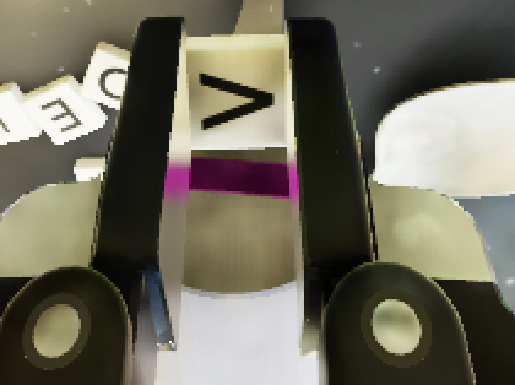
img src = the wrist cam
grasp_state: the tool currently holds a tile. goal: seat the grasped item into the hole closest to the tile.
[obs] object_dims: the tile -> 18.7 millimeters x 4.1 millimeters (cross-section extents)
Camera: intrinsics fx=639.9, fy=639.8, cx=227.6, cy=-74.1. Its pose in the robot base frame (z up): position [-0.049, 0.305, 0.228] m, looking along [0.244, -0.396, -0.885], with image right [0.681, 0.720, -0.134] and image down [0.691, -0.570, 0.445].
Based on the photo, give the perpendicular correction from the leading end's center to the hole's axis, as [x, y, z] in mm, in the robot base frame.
[-0.3, -0.4, 0.5]

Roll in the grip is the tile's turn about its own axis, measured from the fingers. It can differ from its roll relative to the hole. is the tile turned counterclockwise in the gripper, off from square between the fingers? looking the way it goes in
yes

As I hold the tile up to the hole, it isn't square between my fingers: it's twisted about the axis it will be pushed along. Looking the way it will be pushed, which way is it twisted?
Counterclockwise

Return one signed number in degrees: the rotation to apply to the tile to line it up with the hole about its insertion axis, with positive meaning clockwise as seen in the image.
9

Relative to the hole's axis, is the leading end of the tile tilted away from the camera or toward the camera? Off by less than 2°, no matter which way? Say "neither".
toward

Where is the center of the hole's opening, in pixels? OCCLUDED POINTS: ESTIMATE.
(235, 176)

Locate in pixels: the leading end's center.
(237, 142)

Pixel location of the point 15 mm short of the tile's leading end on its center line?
(235, 61)

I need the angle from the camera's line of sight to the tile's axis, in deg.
52°

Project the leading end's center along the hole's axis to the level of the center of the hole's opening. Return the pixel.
(238, 174)

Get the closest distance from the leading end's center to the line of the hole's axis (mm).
1 mm
